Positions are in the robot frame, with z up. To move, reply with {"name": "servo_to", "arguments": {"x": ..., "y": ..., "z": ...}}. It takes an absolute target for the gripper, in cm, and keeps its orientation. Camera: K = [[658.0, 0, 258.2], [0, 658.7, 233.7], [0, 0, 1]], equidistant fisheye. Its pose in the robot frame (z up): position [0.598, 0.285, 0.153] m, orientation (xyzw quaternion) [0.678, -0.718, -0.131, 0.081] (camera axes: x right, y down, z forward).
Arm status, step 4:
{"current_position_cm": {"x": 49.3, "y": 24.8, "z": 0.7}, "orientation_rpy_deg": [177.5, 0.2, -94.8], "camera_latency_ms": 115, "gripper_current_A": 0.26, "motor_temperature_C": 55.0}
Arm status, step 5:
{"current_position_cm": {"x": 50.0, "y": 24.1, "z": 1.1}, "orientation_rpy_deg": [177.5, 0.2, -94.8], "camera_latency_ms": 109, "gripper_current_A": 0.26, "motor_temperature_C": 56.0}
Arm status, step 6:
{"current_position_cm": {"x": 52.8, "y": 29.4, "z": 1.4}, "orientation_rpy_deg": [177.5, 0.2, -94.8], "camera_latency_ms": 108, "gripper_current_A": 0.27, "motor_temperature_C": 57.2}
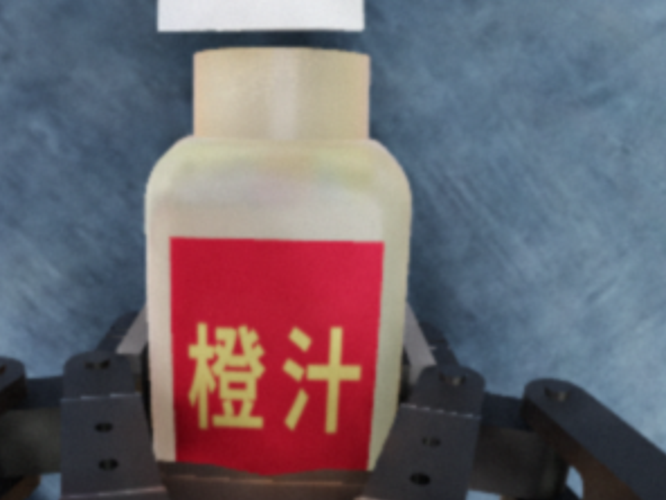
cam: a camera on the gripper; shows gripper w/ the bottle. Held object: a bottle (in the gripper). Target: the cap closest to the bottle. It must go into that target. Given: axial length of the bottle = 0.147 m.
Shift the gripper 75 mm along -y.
{"name": "servo_to", "arguments": {"x": 52.8, "y": 21.9, "z": 1.4}}
